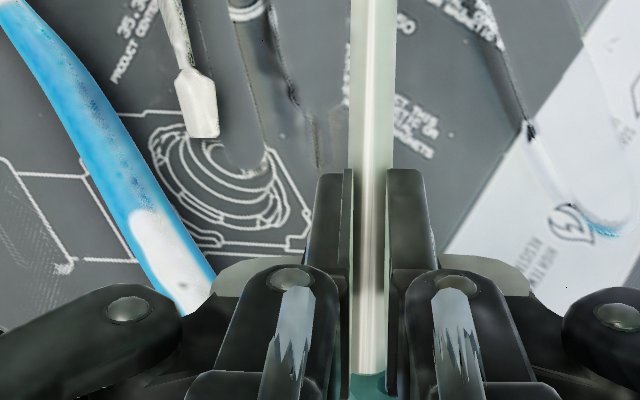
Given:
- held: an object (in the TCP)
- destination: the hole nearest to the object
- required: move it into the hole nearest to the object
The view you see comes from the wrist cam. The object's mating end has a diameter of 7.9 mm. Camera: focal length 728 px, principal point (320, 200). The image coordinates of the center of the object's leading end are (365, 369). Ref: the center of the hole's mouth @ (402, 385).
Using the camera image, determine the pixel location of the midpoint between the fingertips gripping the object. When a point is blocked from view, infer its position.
(368, 221)
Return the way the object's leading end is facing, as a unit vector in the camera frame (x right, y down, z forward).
[-0.01, 0.99, 0.15]
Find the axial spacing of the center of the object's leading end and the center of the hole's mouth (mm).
2 mm
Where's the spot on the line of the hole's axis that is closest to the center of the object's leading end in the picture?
(402, 375)
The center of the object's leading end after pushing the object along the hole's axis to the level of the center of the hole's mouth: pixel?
(365, 379)
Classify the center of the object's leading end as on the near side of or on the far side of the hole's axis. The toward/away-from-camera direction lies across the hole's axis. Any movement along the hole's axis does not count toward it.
far side
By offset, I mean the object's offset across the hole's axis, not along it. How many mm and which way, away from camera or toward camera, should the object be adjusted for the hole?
2 mm toward the camera.
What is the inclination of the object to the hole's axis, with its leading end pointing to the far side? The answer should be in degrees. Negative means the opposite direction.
-6
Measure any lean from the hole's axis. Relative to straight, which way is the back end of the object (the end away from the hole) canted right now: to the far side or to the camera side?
Far side
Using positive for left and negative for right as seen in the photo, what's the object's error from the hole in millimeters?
+7 mm
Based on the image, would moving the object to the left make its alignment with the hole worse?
Yes
